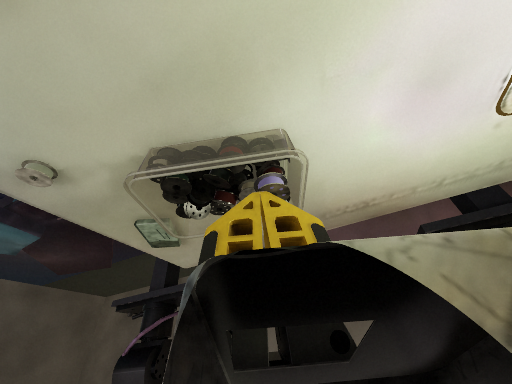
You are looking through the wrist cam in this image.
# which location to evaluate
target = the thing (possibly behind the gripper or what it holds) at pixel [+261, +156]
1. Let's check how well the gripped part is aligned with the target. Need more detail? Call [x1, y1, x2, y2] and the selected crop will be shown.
[210, 70, 330, 190]
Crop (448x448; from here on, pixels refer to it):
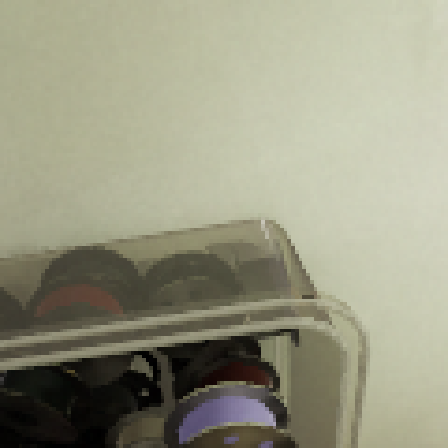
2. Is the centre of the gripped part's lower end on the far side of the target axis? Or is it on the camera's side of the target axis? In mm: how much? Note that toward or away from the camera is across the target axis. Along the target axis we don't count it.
camera's side, 7 mm
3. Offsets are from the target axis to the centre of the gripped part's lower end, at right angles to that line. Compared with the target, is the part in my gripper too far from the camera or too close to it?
It's too close to the camera.
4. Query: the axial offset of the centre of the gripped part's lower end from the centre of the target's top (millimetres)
34 mm
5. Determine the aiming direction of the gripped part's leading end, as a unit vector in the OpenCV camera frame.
[-0.10, -0.77, 0.63]
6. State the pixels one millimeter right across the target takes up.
5.0
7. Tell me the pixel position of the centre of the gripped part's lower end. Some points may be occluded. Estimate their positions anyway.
(225, 427)
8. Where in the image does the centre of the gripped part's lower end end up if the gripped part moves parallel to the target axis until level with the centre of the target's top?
(202, 293)
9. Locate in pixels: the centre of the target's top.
(193, 321)
